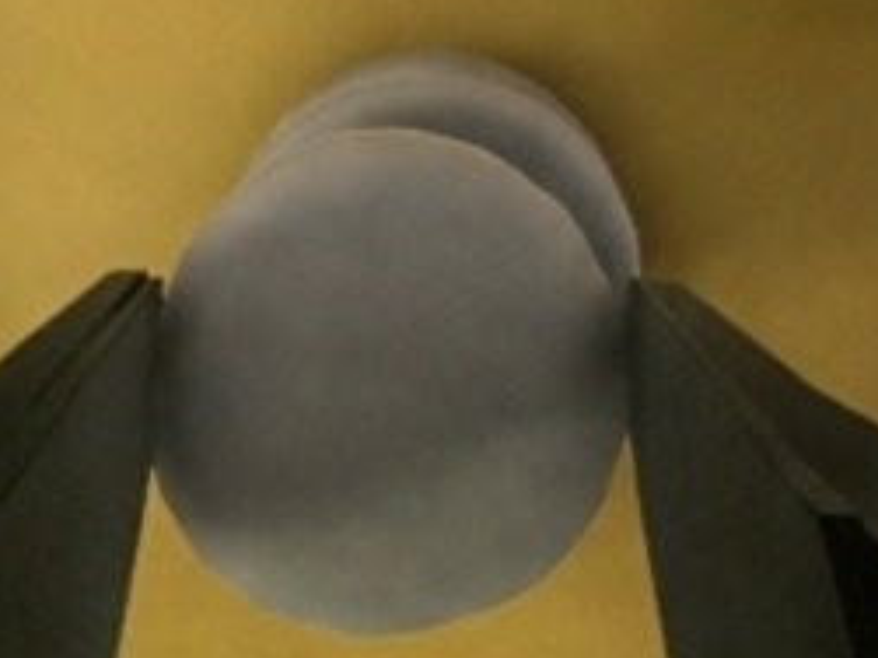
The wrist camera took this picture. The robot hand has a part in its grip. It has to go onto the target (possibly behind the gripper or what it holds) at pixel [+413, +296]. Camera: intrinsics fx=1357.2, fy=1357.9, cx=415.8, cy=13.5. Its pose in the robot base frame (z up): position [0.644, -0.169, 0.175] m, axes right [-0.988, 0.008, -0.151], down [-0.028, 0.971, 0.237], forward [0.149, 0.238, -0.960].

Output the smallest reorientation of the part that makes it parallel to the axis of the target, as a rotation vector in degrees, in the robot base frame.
[-12, 12, 0]
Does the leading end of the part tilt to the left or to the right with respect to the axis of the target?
left
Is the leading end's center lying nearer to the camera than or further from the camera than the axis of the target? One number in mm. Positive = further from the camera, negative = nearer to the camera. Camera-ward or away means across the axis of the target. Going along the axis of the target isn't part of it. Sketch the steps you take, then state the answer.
Leading end at [386, 372], target at [413, 296]
Gap along the axis ≈ 20.0 mm
Pushed straight on, it lands at [413, 294]
Its miss has a component of 2.8 px nearer to the camera
Scale that way ≈ 7.23 px/mm
Offset = 2.8 / 7.23 = 0.4 mm
So: -0.4
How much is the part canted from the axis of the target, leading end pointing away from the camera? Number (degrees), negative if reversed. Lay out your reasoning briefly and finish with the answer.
Leading end at [386, 372]
10 mm back along its center line: [390, 400]
If it were straight, that would be at [370, 419]
The difference has a component of 22.5 px nearer to the camera
At about 8.48 px/mm, that's 22.5 / 8.48 = 2.7 mm
Its tail end leans asin(2.7 / 10) = 16° that way, so its leading end points further from the camera
So: +16
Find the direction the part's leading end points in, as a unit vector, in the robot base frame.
[0.21, 0.21, -0.95]
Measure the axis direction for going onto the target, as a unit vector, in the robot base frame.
[0.00, 0.00, -1.00]
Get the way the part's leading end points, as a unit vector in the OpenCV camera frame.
[-0.06, -0.03, 1.00]
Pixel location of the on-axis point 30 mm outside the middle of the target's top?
[369, 422]
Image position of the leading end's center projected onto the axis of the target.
[385, 375]
